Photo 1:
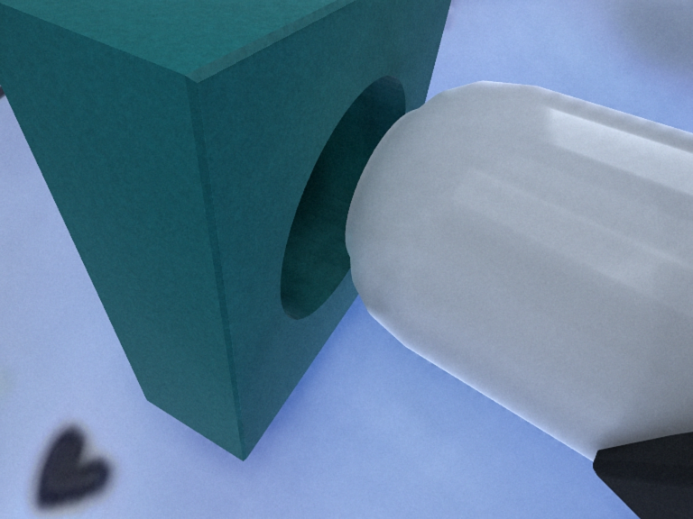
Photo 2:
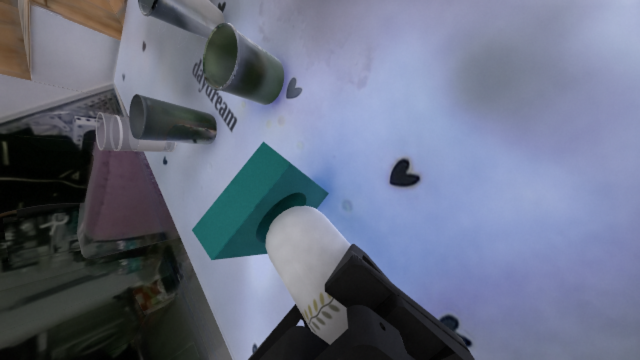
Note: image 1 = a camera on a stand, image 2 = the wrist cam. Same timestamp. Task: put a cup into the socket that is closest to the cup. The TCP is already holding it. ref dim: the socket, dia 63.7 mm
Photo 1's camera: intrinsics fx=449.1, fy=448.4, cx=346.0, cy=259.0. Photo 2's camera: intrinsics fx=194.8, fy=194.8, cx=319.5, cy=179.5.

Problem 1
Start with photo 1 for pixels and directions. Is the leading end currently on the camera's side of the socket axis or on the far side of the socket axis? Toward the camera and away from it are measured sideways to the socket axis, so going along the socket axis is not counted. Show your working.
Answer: Photo 1: leading end at x=390, y=188, socket at x=350, y=205
Photo 2: leading end at x=286, y=220, socket at x=283, y=217
Let g be the gap along the axis, d the offset away from photo 1's camera, and s the offset downward in photo 1
s ≈ -7.6 mm
In photo 1 it looks 7.2 mm out along the axis: 0.96 g + 0.29 d + 0.01 s = 7.2
In photo 2 it looks 0.6 mm across the axis (right is positive): 0.91 d - 0.41 s = 0.6
Solving: g = 8.4 mm, d = -2.8 mm
Final answer: Camera's side
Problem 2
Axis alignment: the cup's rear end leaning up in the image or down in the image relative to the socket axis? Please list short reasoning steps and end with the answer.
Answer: Leading end at x=390, y=188
50 mm back along its center line: x=604, y=286
If it were straight, that would be at x=603, y=276
The difference has a component of 9.9 px down in the image
At about 4.94 px/mm, that's 9.9 / 4.94 = 2.0 mm
Its rear end leans asin(2.0 / 50) = 2° that way, so its leading end points up in the image
Final answer: Down
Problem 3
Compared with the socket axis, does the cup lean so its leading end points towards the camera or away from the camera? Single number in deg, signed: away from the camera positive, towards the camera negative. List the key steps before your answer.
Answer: If it were straight, the cup would be seen about 77° from end-on
It's seen about 70° from end-on
Its rear end leans 77 - 70 = 7° towards the camera, so its leading end points away from the camera
Final answer: 7
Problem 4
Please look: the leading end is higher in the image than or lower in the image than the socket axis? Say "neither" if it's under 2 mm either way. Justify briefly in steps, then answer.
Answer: Leading end at x=390, y=188, socket at x=350, y=205
Gap along the axis ≈ 8.4 mm
Pushed straight in, it lands at x=359, y=175
Its miss has a component of 30.9 px up in the image
Scale that way ≈ 4.06 px/mm
Offset = 30.9 / 4.06 = 7.6 mm
Final answer: Higher
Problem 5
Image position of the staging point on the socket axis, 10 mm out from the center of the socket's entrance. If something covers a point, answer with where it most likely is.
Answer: x=386, y=221
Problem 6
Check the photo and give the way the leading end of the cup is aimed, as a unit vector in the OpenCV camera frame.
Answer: [-0.82, -0.45, 0.36]
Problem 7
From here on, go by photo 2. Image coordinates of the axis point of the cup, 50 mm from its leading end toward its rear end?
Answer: x=318, y=264
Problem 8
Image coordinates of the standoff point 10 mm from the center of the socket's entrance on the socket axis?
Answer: x=289, y=224
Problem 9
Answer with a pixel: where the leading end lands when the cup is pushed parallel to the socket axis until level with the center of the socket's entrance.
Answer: x=281, y=215
